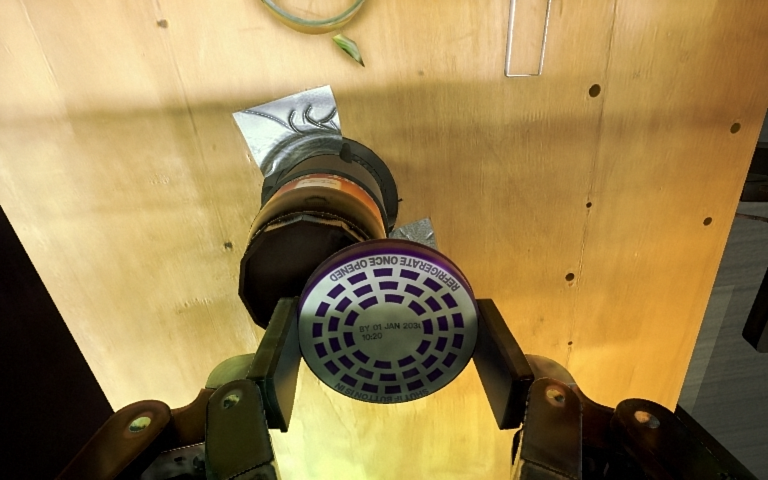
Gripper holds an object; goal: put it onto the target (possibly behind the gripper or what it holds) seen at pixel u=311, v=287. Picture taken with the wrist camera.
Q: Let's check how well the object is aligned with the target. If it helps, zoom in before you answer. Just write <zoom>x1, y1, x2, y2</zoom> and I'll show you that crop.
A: <zoom>210, 10, 630, 430</zoom>
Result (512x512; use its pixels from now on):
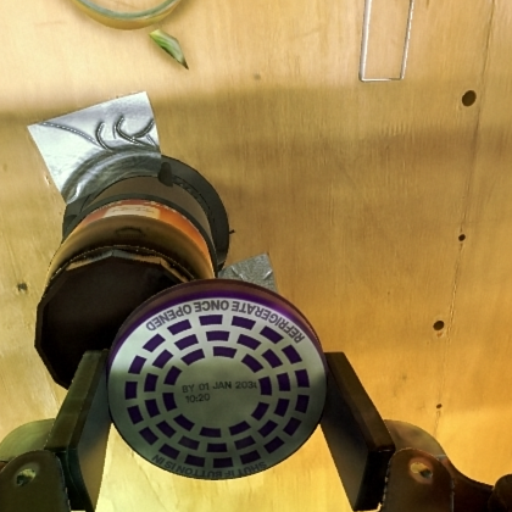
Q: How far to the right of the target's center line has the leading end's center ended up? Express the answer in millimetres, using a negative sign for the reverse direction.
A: 30.0
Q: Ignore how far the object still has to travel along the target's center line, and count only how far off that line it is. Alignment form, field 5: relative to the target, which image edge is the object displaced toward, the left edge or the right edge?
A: Right edge
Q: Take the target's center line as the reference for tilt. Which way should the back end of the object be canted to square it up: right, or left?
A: It should be canted right.
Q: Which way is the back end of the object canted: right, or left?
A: It's canted left.
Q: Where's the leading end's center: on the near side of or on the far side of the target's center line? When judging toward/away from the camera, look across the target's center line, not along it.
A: far side
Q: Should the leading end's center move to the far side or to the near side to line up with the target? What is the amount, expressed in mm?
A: near side, 2.4 mm
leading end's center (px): (216, 378)
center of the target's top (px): (124, 338)
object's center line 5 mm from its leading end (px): (217, 388)
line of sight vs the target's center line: 30 degrees
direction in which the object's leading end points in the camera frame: [-0.02, -0.37, 0.93]
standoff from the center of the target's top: 20.2 mm
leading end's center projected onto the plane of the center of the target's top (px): (210, 344)
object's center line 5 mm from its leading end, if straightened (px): (218, 388)
